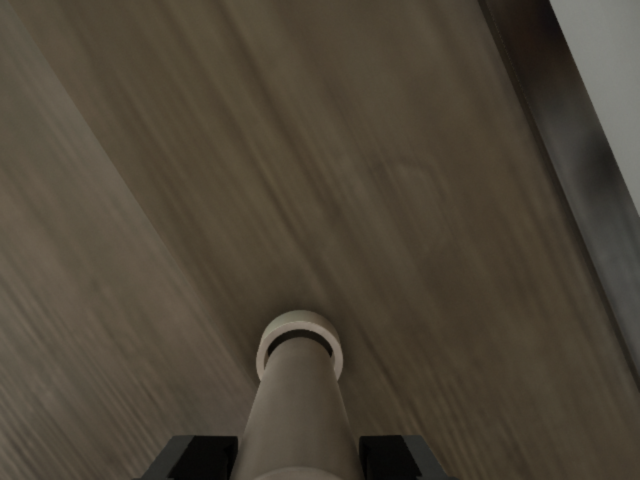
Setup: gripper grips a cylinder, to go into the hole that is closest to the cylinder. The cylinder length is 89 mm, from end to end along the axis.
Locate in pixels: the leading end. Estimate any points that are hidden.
(299, 370)
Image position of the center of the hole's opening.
(299, 363)
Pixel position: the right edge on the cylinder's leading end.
(333, 371)
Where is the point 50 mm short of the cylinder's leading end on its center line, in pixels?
(297, 434)
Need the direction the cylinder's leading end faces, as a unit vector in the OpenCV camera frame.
[-0.05, 0.04, 1.00]
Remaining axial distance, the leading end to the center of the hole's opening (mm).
7.2 mm
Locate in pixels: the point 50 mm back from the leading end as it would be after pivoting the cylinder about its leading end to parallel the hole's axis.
(296, 466)
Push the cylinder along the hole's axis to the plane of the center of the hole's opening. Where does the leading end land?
(299, 362)
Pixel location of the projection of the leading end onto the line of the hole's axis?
(299, 371)
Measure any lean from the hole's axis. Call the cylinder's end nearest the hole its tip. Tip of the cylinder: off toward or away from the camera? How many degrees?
Away, 11°
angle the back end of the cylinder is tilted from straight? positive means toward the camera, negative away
+11°
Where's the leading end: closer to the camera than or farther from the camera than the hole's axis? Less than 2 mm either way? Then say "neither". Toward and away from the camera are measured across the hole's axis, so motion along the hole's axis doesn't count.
neither
